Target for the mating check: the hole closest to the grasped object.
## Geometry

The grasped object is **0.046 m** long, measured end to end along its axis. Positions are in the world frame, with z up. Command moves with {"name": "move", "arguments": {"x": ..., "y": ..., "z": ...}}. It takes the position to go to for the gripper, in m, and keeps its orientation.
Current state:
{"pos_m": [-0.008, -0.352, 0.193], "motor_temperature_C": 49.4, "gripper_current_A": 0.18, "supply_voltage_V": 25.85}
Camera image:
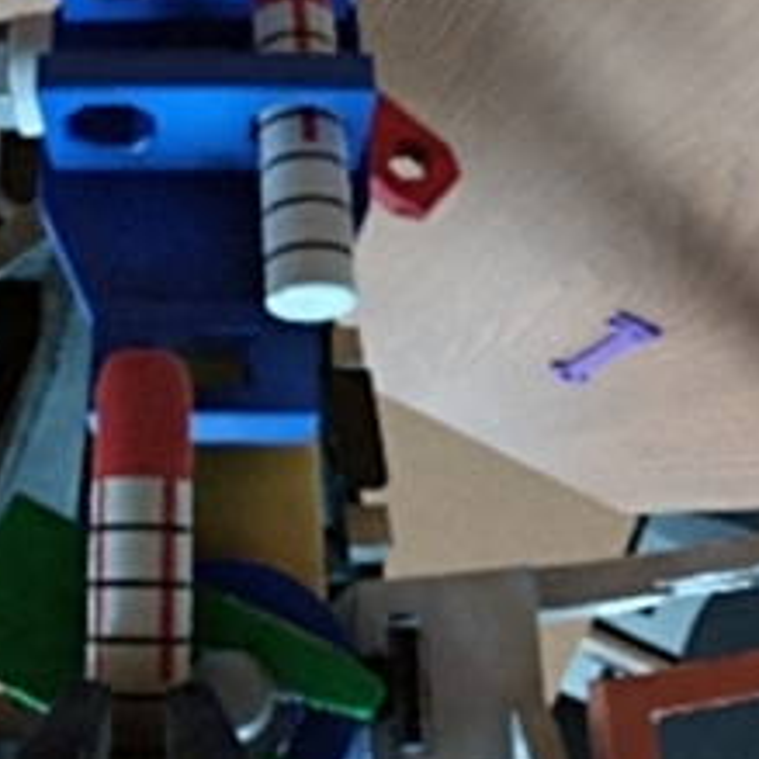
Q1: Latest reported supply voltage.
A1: 25.85 V
